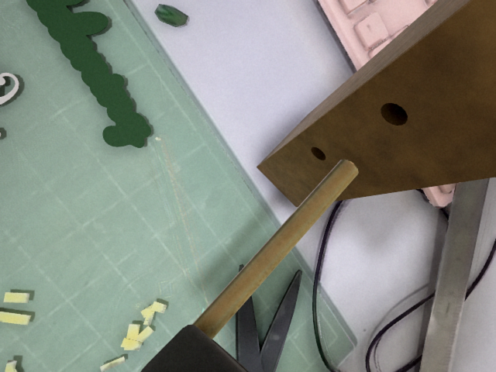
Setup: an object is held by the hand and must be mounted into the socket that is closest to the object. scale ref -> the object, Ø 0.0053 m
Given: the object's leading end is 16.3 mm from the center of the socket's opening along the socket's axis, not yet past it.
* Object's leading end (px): (350, 165)
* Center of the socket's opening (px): (393, 114)
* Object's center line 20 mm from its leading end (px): (297, 225)
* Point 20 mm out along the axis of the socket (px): (345, 169)
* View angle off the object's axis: 65°
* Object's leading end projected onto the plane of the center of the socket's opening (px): (387, 122)
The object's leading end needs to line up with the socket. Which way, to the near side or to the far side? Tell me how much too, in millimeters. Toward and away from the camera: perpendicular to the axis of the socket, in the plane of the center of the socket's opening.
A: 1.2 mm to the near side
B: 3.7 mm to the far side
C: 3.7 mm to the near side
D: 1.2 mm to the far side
C
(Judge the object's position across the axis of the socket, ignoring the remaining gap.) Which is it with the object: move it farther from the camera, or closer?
Move it closer to the camera, 3.7 mm.
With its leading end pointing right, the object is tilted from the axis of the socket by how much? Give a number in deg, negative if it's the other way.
1
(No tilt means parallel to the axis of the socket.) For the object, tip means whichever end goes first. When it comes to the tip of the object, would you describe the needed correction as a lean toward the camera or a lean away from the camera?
Away
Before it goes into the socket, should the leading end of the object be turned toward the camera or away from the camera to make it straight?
away
